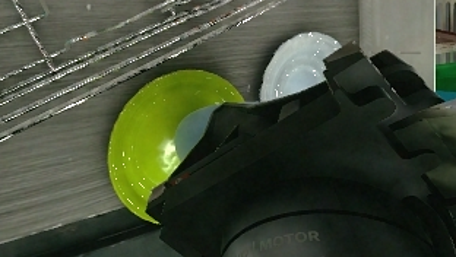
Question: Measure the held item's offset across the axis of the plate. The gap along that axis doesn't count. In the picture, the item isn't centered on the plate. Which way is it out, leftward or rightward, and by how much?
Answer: Rightward, 8.2 mm
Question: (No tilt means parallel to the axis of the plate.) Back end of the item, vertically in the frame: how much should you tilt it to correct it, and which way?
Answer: 7°, down
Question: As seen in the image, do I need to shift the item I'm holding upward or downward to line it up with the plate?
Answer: downward
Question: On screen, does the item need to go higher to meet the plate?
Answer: No
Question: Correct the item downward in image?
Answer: Yes
